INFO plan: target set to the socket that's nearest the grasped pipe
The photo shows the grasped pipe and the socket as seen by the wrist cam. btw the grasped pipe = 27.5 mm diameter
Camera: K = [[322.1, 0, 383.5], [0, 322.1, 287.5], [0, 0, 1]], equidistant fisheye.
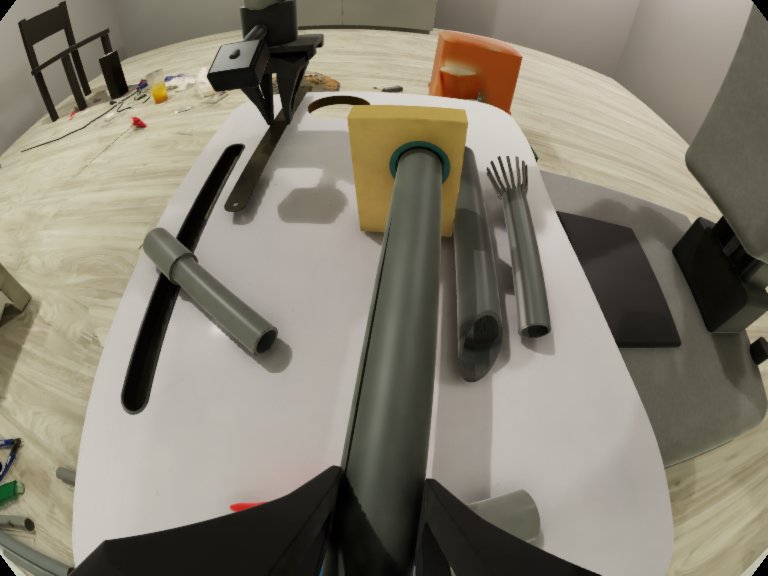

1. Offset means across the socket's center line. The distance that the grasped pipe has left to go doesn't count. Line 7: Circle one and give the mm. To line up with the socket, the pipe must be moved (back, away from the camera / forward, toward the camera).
Back, away from the camera, 2 mm
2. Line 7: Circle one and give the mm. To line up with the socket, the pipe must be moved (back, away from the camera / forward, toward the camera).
Back, away from the camera, 2 mm
